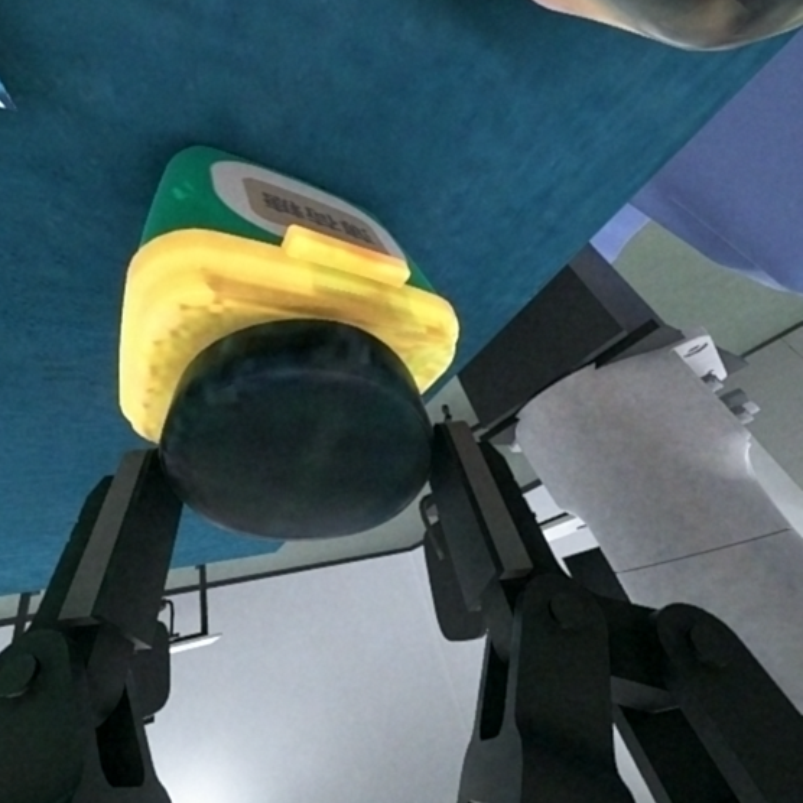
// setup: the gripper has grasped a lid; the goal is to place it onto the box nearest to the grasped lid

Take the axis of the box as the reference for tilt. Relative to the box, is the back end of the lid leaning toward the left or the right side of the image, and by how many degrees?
Toward the left side, 7 degrees

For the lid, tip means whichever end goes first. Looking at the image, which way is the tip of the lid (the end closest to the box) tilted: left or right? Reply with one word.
right

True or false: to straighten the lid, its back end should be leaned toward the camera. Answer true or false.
false

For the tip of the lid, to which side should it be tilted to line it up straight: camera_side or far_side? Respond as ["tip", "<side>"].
["tip", "camera_side"]

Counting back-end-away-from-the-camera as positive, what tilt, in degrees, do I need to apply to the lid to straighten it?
16 degrees

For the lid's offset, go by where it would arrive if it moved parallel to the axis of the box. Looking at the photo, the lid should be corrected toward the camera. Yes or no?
No

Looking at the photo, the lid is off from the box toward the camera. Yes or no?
Yes
